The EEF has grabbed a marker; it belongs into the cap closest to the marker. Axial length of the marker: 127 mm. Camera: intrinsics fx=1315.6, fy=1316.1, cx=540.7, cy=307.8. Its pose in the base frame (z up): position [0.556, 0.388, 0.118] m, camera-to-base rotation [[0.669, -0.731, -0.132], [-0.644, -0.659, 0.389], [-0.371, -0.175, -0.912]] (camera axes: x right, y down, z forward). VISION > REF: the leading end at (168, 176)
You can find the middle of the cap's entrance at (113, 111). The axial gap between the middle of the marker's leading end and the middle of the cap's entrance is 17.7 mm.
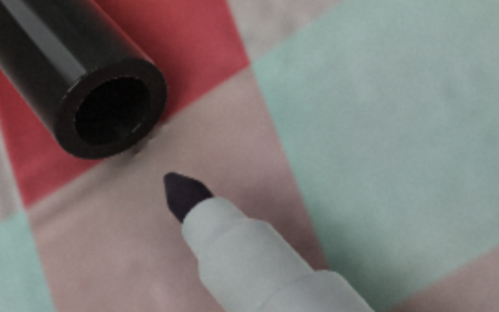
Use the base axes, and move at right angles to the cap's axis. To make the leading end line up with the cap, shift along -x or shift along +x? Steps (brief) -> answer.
Move right ≈ 0.1 mm, along [0.95, 0.00, -0.30]
Move to the far side ≈ 5.4 mm, along [-0.30, 0.00, -0.95]
x: 0.1 × 0.95 + 5.4 × -0.3 = -1.5 mm
Answer: -x
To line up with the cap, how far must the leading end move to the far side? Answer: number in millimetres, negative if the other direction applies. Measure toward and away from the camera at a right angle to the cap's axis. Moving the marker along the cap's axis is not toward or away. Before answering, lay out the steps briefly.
Leading end at (168, 176), cap at (113, 111)
Gap along the axis ≈ 17.7 mm
Pushed straight in, it lands at (94, 90)
Its miss has a component of 28.7 px to the near side
Scale that way ≈ 5.37 px/mm
Offset = 28.7 / 5.37 = 5.3 mm
Answer: +5.3
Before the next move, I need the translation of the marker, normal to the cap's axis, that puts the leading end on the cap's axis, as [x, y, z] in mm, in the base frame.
[-1.5, 0.0, -5.1]
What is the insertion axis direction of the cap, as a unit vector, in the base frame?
[0.00, 1.00, 0.00]
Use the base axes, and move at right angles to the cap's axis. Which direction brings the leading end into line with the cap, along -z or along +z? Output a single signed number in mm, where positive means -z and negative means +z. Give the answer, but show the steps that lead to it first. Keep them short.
Move right ≈ 0.1 mm, along [0.95, 0.00, -0.30]
Move to the far side ≈ 5.4 mm, along [-0.30, 0.00, -0.95]
z: 0.1 × -0.3 + 5.4 × -0.95 = -5.2 mm
Answer: +5.2
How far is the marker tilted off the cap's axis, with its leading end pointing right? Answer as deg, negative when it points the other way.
-1
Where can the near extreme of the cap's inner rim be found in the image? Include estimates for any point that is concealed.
(94, 89)
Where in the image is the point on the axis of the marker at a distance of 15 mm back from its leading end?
(237, 254)
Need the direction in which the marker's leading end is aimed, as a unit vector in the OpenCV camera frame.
[-0.65, -0.66, 0.38]
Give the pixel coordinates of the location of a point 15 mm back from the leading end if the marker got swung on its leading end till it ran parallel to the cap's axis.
(235, 254)
